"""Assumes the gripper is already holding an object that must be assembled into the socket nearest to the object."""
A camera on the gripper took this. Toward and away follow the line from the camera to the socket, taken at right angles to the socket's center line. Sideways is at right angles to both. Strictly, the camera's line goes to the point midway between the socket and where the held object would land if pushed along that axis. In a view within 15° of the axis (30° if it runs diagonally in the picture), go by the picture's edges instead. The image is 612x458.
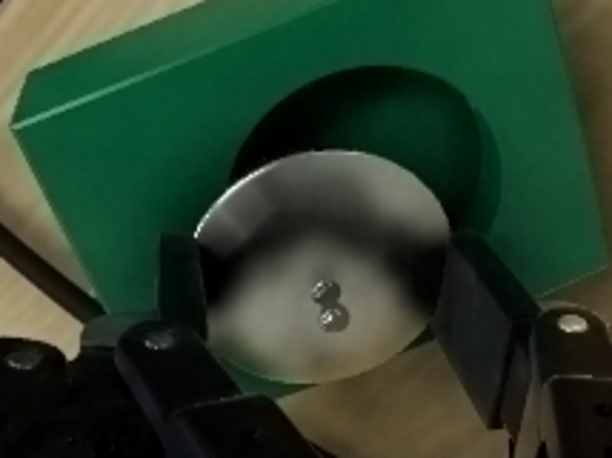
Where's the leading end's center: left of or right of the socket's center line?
left
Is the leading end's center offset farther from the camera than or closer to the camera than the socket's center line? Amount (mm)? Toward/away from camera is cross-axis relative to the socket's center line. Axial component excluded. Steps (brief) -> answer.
Leading end at [314, 254], socket at [367, 201]
Gap along the axis ≈ 0.7 mm
Pushed straight in, it lands at [314, 252]
Its miss has a component of 26.6 px farther from the camera
Scale that way ≈ 4.47 px/mm
Offset = 26.6 / 4.47 = 6.0 mm
So: 6.0 mm farther
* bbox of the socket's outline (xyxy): [225, 66, 501, 320]
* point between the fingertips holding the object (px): [315, 272]
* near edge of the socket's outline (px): [318, 78]
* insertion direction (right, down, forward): [-0.03, -0.32, 0.95]
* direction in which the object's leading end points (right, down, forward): [-0.02, -0.32, 0.95]
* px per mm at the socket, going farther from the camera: 4.5
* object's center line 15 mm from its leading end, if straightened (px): [328, 296]
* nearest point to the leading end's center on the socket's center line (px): [368, 203]
